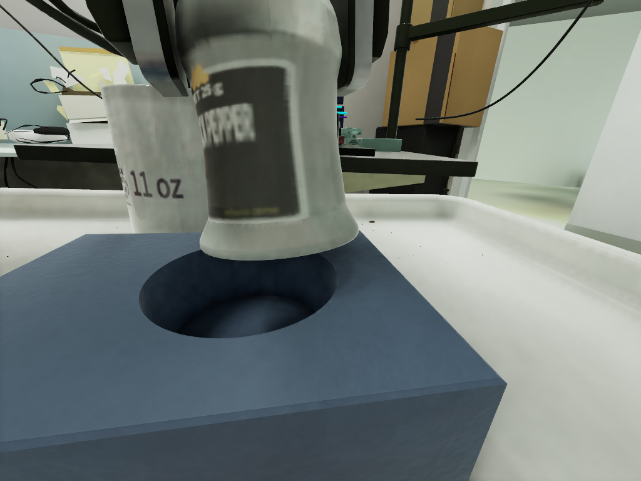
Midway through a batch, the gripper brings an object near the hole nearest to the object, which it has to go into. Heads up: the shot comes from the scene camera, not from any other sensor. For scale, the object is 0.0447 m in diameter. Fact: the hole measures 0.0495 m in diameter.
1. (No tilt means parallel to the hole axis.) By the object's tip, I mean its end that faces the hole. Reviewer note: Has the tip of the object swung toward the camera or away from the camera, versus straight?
The tip has swung 8° toward the camera.
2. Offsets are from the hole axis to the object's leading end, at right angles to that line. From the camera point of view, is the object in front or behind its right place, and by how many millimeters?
Behind, 7.1 mm
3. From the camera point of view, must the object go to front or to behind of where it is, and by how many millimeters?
To front, 7.1 mm
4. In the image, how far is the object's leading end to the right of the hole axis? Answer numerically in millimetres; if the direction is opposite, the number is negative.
+10.2
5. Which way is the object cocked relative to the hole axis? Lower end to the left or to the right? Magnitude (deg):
right, 5 degrees
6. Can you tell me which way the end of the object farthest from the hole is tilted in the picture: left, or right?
Left
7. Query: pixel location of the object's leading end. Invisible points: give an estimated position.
(282, 237)
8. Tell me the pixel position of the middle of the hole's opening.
(247, 274)
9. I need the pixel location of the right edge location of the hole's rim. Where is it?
(334, 268)
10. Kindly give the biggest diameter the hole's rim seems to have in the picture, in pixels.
200 px
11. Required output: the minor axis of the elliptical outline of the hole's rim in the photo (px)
94 px
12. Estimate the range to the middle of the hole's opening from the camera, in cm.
7.4 cm
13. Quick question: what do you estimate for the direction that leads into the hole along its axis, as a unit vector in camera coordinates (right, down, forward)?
[-0.04, 0.93, 0.35]
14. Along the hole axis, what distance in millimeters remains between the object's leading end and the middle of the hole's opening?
7.9 mm
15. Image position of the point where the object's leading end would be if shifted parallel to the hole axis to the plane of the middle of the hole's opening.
(283, 261)
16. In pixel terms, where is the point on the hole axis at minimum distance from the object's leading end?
(245, 247)
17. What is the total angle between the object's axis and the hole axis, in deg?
9 degrees
